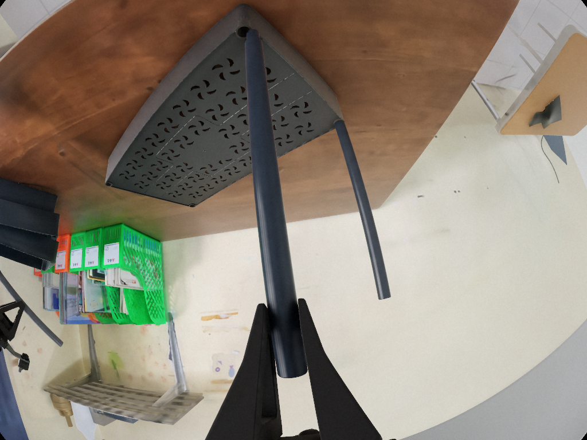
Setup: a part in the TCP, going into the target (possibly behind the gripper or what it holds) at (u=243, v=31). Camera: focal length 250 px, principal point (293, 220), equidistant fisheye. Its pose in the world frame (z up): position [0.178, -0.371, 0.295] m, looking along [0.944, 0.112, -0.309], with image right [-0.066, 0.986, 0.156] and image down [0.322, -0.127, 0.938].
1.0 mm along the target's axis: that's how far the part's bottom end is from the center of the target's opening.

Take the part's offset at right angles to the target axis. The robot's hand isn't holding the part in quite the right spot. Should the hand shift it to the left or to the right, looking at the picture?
It should shift it to the left.
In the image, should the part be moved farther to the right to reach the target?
No
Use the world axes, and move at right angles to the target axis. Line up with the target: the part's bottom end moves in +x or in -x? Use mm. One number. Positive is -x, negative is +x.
3.3
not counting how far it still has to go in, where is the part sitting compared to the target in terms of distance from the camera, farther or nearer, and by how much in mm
farther, 3.4 mm
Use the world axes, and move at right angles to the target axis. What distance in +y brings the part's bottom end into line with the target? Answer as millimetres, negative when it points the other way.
-8.6
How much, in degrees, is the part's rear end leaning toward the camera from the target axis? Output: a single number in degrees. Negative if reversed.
-1
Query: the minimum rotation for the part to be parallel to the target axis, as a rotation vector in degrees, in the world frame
[-1, -1, 0]
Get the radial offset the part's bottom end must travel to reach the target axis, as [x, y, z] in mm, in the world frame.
[-3.3, -8.6, 0.0]
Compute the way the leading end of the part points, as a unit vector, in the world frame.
[-0.02, 0.01, -1.00]
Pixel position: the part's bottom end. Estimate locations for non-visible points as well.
(252, 34)
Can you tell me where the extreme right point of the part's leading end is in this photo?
(259, 33)
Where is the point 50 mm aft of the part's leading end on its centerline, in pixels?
(255, 61)
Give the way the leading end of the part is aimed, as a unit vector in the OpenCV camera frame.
[-0.14, -0.95, 0.29]
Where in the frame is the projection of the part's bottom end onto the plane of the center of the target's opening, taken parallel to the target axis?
(252, 33)
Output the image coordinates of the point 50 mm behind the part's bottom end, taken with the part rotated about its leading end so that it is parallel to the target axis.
(255, 60)
